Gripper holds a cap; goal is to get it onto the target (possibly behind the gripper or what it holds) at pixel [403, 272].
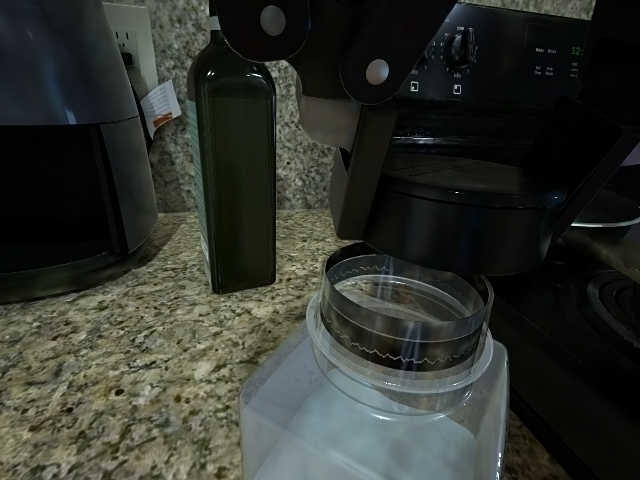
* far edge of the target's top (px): x=412, y=241
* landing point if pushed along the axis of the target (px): x=433, y=261
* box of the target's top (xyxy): [320, 238, 494, 326]

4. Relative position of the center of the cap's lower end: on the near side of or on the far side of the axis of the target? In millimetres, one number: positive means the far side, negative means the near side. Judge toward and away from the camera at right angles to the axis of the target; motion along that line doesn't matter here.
11.4
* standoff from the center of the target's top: 9.9 mm
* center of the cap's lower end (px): x=439, y=232

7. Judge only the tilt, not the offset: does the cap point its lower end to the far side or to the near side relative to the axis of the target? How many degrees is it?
near side, 1 degree

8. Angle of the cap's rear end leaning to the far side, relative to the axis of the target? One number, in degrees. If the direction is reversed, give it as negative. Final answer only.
1
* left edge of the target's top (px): x=324, y=256
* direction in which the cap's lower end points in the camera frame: [-0.06, 0.92, 0.38]
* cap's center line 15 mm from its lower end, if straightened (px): x=450, y=184
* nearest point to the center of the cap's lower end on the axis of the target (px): x=409, y=241

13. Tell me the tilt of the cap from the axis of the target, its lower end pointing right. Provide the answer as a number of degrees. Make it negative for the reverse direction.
0

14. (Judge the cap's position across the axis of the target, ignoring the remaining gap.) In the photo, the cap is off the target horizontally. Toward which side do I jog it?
The left side
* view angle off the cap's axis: 71 degrees
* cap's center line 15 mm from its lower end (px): x=450, y=183
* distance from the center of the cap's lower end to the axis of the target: 13.8 mm
